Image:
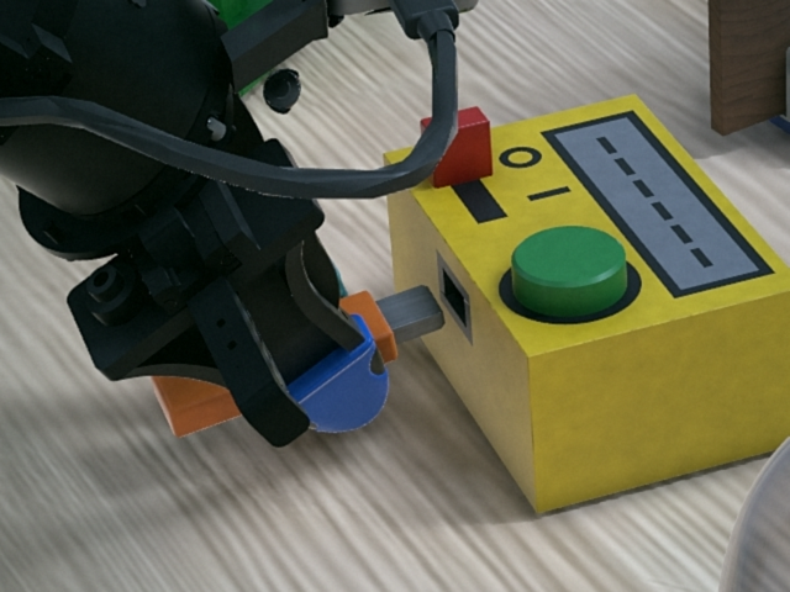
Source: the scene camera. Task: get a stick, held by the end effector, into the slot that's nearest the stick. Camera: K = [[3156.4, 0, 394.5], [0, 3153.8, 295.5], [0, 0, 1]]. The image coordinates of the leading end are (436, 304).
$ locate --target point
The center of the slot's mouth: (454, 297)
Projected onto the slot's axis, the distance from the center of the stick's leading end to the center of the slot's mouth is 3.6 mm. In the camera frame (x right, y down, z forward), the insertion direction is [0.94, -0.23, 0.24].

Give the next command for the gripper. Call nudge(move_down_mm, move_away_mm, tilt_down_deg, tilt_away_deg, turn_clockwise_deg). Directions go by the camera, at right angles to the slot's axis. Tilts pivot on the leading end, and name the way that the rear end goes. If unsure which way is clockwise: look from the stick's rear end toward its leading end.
nudge(-0.7, -4.6, -6, -5, -6)

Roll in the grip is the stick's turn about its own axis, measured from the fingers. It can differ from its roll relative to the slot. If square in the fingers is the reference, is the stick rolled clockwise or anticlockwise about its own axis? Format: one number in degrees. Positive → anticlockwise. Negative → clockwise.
2
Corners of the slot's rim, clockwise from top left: (443, 269), (463, 298), (465, 325), (445, 296)
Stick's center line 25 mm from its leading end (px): (342, 338)
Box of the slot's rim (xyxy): [443, 269, 465, 325]
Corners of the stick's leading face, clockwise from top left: (426, 282), (443, 310), (447, 327), (430, 298)
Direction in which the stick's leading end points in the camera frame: [0.93, -0.33, 0.16]
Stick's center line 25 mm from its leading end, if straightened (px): (340, 328)
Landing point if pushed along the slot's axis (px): (450, 301)
